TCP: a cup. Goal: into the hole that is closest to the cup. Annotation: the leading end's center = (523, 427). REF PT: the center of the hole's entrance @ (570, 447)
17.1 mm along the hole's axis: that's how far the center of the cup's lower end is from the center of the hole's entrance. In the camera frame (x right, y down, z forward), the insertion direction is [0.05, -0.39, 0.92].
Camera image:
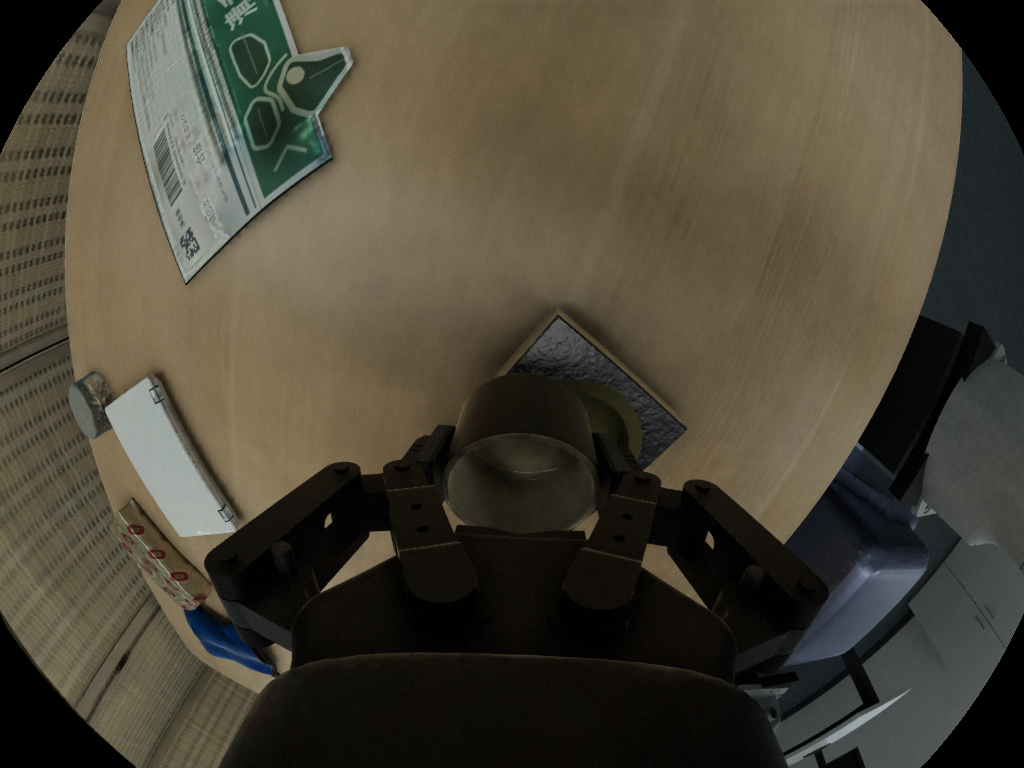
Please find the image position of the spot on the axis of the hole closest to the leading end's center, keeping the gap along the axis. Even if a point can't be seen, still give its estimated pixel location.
(574, 467)
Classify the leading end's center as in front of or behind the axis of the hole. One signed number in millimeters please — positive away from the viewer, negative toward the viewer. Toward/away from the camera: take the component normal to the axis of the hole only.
-23
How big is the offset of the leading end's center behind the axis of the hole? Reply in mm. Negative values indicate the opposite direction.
-23
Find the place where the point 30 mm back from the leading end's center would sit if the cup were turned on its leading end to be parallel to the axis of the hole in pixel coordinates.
(521, 468)
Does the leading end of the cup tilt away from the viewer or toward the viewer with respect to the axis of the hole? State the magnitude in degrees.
toward, 9.0°
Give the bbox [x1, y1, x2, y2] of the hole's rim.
[512, 393, 628, 493]
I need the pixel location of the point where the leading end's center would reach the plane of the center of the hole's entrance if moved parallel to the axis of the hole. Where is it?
(524, 409)
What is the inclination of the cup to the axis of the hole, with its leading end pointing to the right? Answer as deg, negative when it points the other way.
+1.1
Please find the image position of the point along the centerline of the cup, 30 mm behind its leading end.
(521, 478)
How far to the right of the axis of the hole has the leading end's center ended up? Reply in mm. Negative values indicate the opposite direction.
-21
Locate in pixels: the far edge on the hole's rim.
(572, 493)
